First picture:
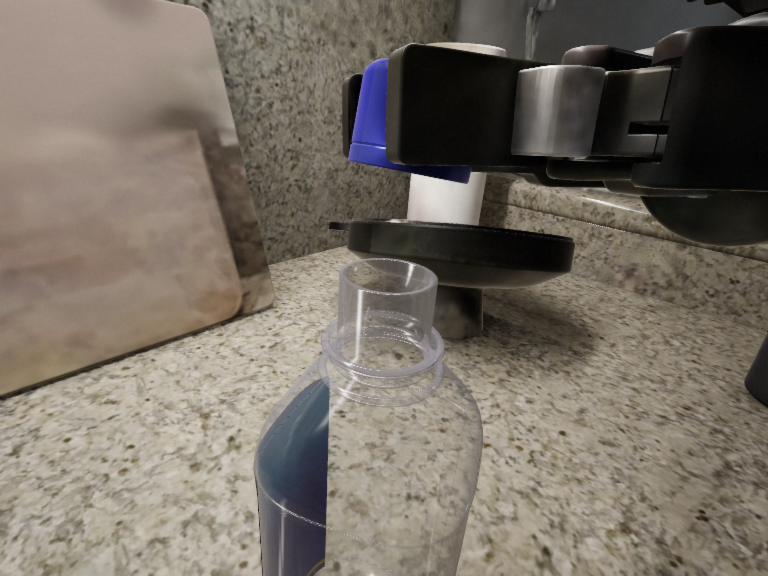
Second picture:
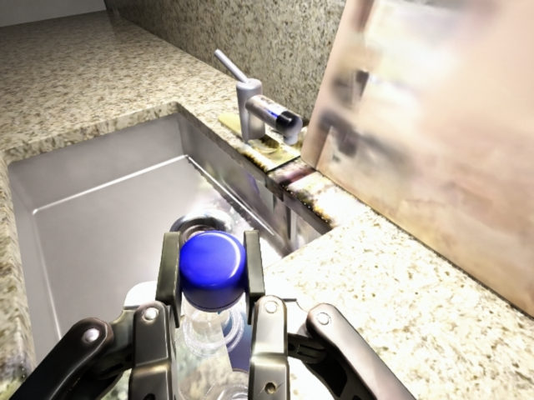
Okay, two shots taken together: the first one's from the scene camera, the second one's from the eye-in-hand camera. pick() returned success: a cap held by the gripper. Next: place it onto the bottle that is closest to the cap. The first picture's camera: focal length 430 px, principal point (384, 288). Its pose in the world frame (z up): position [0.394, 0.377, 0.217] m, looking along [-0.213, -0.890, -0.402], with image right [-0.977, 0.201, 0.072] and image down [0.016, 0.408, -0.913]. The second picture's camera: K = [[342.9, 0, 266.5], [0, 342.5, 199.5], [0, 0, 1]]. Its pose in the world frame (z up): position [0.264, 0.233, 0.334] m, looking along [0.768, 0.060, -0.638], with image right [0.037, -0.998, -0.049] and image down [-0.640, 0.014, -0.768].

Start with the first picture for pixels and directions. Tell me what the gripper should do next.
Tilt the cap's top 6.1 degrees to the left and 8.5 degrees nearer to the camera, pivoting on its bottom. Shift the cap 3 mm to the left and 10 mm nearer to the camera. Then push it straight on.
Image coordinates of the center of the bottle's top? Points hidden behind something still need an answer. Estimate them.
(388, 275)
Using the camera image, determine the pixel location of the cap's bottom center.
(407, 172)
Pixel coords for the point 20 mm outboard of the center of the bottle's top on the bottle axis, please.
(395, 197)
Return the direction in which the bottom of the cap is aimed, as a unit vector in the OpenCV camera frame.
[-0.18, 0.95, 0.26]
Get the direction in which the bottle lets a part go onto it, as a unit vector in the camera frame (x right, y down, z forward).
[-0.07, 0.91, 0.40]
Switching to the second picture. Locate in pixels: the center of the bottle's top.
(206, 302)
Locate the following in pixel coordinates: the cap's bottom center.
(214, 282)
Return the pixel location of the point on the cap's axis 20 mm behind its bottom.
(212, 259)
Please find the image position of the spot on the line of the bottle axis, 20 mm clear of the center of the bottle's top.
(199, 279)
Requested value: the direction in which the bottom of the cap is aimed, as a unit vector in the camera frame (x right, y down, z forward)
[-0.06, 0.67, 0.74]
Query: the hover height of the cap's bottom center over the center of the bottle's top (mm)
24 mm
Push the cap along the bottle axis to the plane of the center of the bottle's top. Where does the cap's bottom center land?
(221, 310)
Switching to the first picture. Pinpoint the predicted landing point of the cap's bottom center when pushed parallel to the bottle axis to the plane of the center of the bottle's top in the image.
(399, 262)
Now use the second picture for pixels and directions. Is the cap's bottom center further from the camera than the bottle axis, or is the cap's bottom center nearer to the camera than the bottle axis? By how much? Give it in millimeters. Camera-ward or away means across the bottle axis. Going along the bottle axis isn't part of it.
nearer, 8 mm
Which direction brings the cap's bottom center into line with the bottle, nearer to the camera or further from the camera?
further
